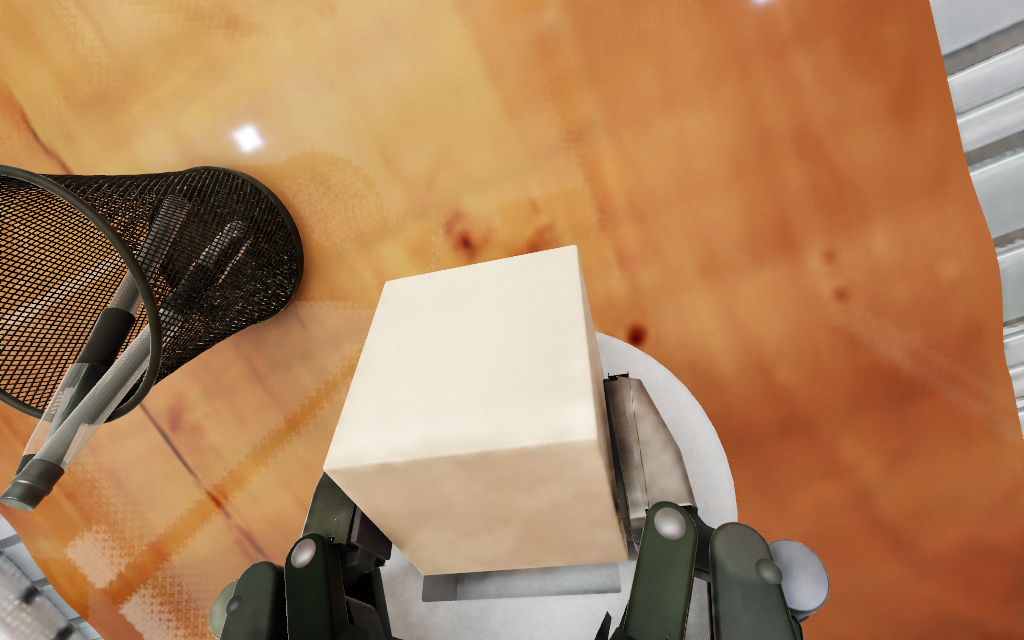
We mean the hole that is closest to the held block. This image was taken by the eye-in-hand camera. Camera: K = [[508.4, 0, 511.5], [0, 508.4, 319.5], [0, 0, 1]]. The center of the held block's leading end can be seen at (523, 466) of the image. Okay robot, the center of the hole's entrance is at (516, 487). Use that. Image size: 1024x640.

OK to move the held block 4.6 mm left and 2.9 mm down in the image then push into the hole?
Not yet. Tilt the held block's tail end 8.8 degrees down in the image, pivoting on its leading end. Then make that move, and guide it straight in.

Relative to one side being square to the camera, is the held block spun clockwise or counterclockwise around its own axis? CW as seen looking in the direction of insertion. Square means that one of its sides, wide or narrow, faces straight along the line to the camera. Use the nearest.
Clockwise
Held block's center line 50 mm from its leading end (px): (477, 363)
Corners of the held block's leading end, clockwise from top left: (449, 399), (604, 377), (629, 562), (422, 576)
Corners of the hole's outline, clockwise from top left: (439, 409), (597, 389), (621, 592), (421, 602)

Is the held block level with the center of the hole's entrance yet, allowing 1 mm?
No
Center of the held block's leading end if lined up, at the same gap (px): (509, 476)
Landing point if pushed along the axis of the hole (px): (530, 477)
